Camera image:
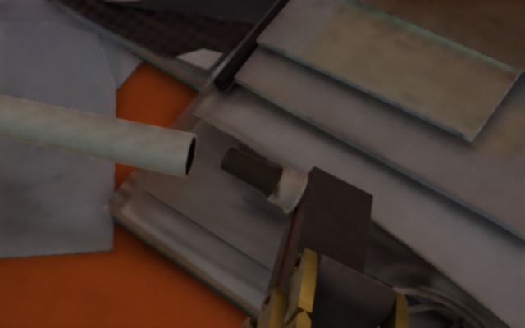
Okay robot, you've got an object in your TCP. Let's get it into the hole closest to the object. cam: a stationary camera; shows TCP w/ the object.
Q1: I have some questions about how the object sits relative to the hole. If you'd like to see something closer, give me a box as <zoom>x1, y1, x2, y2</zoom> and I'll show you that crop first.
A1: <zoom>180, 110, 340, 270</zoom>
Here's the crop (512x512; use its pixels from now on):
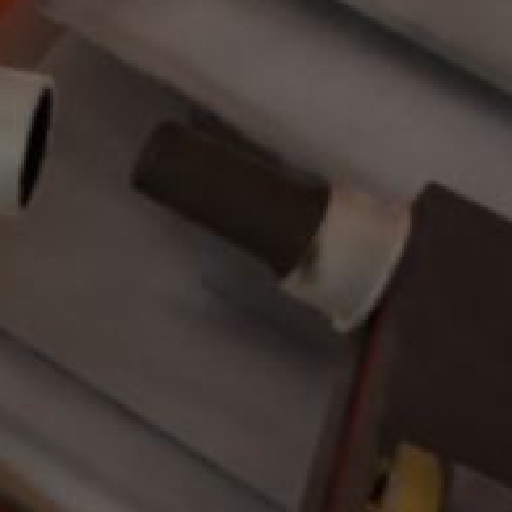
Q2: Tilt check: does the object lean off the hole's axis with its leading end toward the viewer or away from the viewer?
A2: Toward
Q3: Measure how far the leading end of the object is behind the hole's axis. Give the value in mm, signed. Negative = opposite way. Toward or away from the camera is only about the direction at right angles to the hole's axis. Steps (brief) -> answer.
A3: Leading end at (146, 152), hole at (36, 148)
Gap along the axis ≈ 11.7 mm
Pushed straight in, it lands at (37, 129)
Its miss has a component of 2.9 px toward the viewer
Scale that way ≈ 1.77 px/mm
Offset = 2.9 / 1.77 = 1.6 mm
Final answer: -1.6
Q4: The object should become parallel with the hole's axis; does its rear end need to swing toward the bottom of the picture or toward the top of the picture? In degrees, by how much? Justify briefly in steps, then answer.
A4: Leading end at (146, 152)
20 mm back along its center line: (315, 238)
If it were straight, that would be at (335, 191)
The difference has a component of 50.2 px toward the bottom of the picture
At about 9.68 px/mm, that's 50.2 / 9.68 = 5.2 mm
Its rear end leans asin(5.2 / 20) = 15° that way, so its leading end points toward the top of the picture
Final answer: 15 degrees up
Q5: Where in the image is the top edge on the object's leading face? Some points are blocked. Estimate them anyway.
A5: (164, 116)
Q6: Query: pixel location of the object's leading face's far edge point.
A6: (141, 147)
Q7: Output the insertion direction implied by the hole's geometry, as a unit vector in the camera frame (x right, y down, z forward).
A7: [-0.97, -0.20, 0.12]
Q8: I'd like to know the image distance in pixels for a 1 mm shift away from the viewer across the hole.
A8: 1.8
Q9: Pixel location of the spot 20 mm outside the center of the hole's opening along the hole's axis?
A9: (223, 187)
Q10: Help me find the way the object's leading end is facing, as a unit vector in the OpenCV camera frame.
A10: [-0.87, -0.45, -0.20]
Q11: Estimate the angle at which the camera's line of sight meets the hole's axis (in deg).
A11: 79
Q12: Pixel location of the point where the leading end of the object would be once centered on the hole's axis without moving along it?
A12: (145, 171)
